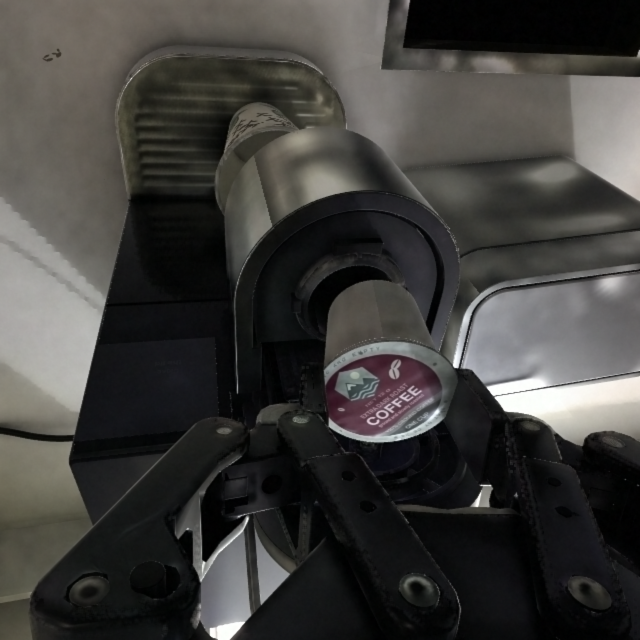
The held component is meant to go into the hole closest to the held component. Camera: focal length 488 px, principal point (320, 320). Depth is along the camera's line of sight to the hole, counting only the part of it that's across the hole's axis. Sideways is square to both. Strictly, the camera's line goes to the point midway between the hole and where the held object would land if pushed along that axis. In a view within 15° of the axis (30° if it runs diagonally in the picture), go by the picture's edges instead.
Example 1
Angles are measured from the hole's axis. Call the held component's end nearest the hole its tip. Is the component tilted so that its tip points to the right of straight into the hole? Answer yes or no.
yes
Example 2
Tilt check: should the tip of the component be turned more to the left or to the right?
left
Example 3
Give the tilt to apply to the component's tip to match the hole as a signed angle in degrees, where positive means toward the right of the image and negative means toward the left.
-10°
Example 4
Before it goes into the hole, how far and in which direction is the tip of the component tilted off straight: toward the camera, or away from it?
5° away from the camera
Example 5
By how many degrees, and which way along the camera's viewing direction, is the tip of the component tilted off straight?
5° away from the camera
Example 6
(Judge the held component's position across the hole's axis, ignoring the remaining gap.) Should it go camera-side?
No.
